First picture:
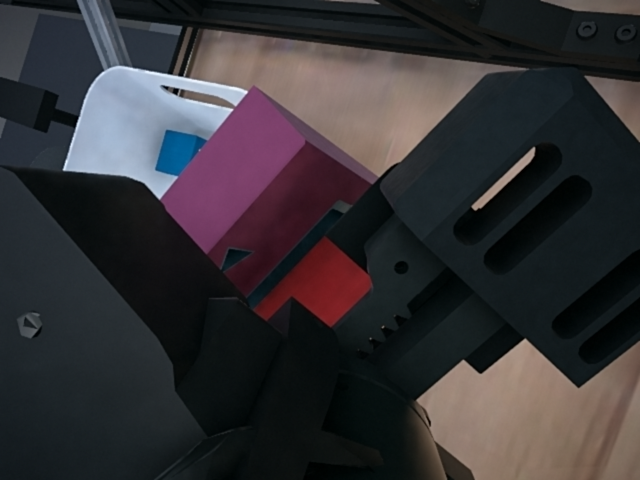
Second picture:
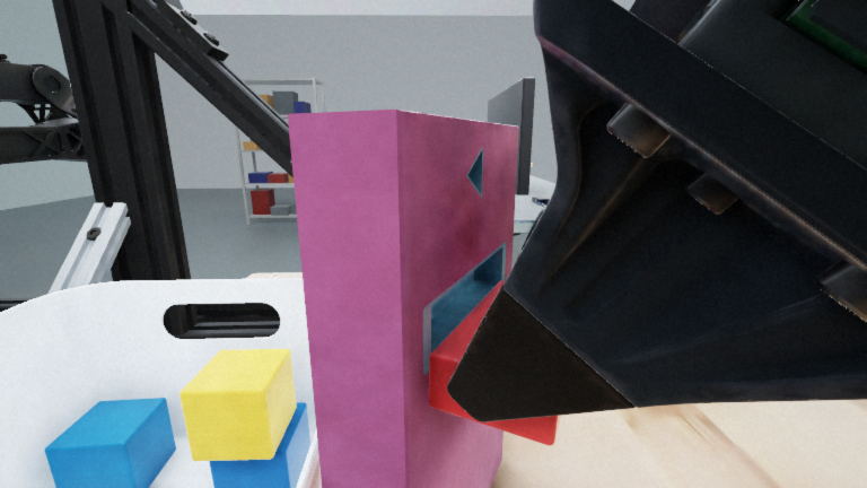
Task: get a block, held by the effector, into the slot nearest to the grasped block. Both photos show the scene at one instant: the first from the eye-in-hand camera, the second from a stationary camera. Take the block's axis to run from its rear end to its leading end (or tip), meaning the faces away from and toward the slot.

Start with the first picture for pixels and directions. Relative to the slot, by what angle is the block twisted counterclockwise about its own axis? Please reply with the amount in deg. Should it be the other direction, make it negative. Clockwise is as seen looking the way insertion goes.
-1
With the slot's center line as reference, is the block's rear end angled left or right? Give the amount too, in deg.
right, 1°
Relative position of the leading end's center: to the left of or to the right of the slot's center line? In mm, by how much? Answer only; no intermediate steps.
right, 0.3 mm
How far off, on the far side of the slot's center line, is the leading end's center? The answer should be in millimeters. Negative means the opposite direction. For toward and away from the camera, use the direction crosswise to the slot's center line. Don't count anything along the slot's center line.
+11.5
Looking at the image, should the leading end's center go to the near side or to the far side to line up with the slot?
near side
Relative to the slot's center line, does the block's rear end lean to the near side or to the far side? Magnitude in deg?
far side, 1°
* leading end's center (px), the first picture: (296, 273)
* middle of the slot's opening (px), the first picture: (288, 265)
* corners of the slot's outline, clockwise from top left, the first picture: (332, 208), (347, 214), (251, 314), (229, 316)
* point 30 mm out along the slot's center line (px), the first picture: (333, 322)
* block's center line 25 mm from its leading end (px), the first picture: (332, 318)
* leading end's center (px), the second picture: (470, 330)
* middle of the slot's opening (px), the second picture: (474, 293)
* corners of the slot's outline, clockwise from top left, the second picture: (431, 306), (503, 246), (501, 285), (431, 364)
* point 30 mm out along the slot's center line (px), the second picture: (575, 310)
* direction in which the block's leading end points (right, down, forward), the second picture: [-0.90, -0.12, 0.41]
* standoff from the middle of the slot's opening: 0.3 mm
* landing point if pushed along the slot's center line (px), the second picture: (469, 330)
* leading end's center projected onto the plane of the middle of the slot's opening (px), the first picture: (295, 273)
